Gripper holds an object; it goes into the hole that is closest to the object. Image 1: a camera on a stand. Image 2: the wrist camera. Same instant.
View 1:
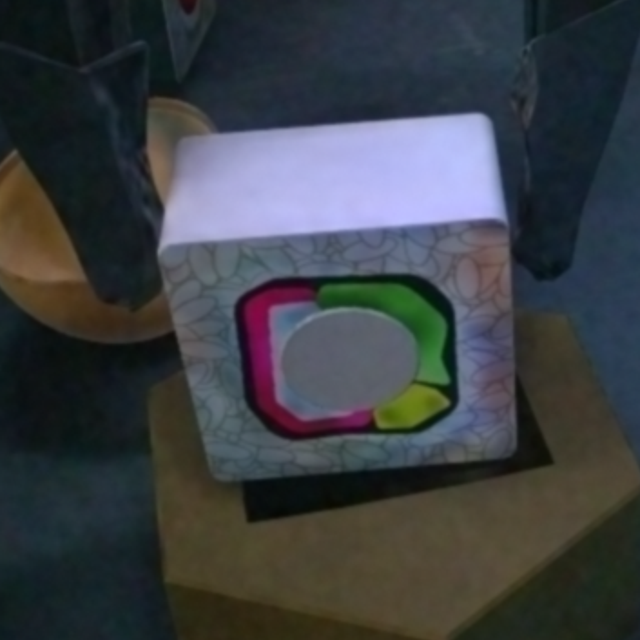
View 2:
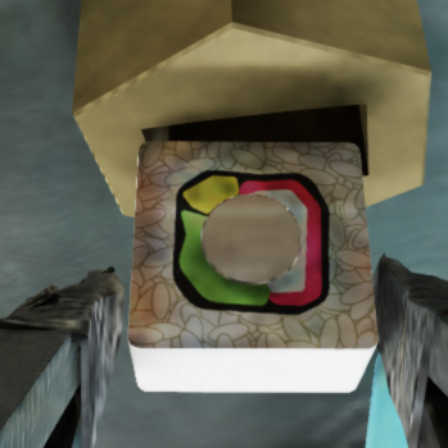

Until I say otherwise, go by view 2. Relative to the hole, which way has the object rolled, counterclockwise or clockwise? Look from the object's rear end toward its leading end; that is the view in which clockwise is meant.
clockwise
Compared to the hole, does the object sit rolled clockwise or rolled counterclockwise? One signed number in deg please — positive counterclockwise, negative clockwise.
-10
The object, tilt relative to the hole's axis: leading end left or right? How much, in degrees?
right, 1°
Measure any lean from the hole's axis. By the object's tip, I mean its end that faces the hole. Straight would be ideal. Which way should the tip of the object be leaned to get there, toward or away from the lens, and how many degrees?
Away from the lens, 2°
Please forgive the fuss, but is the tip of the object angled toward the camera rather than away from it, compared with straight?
Yes
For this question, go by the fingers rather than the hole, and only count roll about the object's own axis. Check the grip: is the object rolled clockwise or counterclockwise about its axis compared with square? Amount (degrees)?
counterclockwise, 1°
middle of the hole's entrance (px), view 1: (386, 431)
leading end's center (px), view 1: (364, 409)
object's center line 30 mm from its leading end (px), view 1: (338, 221)
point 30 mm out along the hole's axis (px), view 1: (369, 244)
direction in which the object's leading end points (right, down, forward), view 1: [0.06, 0.76, 0.65]
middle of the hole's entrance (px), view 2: (260, 153)
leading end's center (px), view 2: (247, 173)
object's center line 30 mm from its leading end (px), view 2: (249, 333)
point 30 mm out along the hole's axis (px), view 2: (268, 306)
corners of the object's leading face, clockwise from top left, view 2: (139, 140), (359, 142), (342, 203), (146, 201)
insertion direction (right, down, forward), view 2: [-0.03, -0.84, 0.55]
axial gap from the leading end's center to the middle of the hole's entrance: 4.3 mm
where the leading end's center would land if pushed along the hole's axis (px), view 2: (246, 153)
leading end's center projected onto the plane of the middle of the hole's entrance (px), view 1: (366, 433)
